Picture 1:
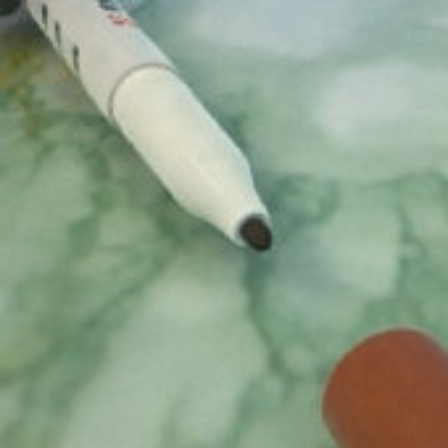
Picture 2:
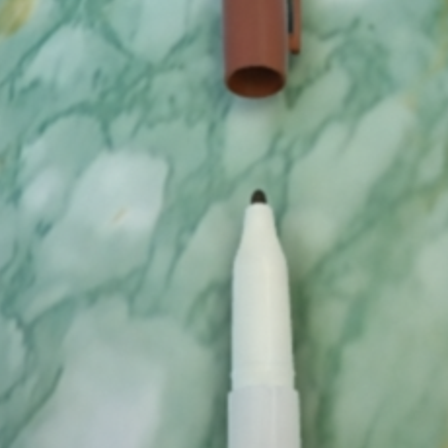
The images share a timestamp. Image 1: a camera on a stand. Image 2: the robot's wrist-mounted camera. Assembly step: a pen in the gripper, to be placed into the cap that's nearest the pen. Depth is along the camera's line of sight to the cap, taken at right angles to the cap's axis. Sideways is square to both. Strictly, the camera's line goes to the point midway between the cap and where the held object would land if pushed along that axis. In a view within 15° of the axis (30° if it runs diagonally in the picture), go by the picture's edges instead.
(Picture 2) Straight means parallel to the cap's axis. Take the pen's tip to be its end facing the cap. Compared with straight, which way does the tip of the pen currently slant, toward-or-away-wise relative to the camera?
Away from the camera
